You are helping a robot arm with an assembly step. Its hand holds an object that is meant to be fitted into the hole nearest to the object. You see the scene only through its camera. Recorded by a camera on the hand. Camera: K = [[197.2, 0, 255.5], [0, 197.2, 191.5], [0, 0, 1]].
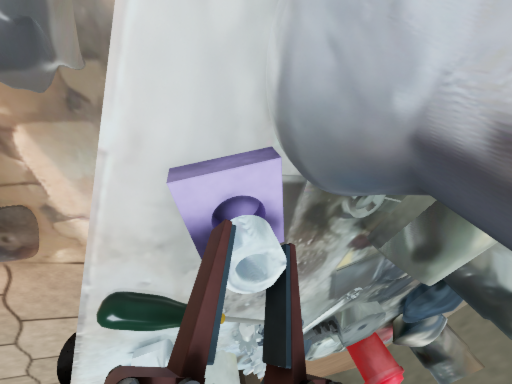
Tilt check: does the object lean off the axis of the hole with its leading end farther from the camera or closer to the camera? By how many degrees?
10° farther

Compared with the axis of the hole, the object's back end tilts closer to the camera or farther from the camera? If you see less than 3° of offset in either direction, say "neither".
Closer

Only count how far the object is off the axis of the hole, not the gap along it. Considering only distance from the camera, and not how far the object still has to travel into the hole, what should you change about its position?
Move it closer to the camera

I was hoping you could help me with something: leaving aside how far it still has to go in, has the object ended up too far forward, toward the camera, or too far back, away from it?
back

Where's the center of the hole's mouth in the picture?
[239, 218]

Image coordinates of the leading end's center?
[245, 238]

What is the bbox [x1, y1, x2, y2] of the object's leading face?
[217, 214, 272, 260]

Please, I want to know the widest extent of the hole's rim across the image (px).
55

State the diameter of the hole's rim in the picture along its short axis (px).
40

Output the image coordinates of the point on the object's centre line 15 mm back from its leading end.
[250, 254]

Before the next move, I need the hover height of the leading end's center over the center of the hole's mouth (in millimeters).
17.7

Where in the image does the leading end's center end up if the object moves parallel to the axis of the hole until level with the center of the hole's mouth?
[240, 221]

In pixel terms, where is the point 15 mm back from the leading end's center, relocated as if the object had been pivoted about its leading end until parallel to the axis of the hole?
[250, 256]
